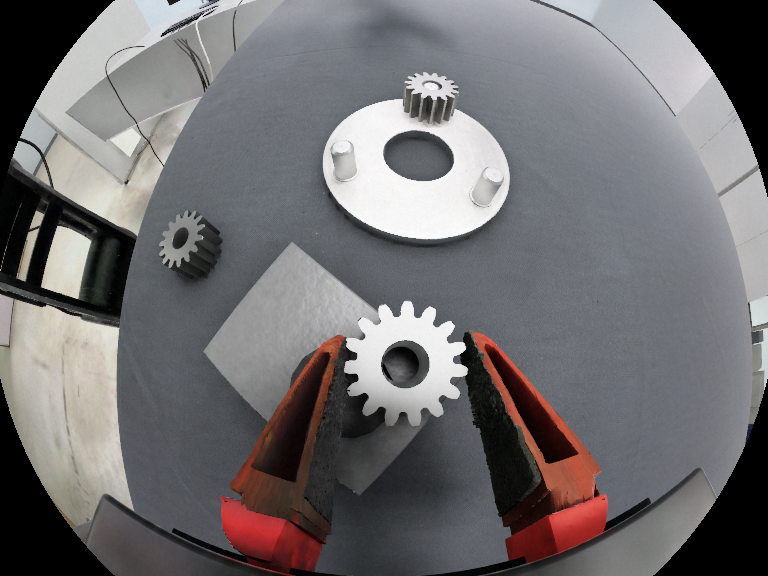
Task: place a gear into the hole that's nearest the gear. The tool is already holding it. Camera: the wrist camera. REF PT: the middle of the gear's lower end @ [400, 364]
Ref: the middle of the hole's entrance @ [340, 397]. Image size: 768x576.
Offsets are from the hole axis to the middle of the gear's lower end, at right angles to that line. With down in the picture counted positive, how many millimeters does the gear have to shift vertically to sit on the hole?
14 mm

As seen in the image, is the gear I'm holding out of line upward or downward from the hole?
upward

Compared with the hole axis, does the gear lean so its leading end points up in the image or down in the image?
Down

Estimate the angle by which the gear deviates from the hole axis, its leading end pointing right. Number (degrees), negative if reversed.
0

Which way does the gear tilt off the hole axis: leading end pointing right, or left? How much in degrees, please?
0°
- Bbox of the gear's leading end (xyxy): [350, 314, 450, 414]
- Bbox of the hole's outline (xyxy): [289, 343, 395, 447]
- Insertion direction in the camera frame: [0.00, 0.25, 0.97]
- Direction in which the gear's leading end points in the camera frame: [0.00, 0.28, 0.96]

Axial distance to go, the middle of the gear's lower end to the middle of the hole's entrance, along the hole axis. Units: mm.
Unclear when looking along the axis: about 0 to 10 mm. A look from the side would help.
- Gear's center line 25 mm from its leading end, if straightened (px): [405, 366]
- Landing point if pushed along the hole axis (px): [400, 364]
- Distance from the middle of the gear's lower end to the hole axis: 29 mm
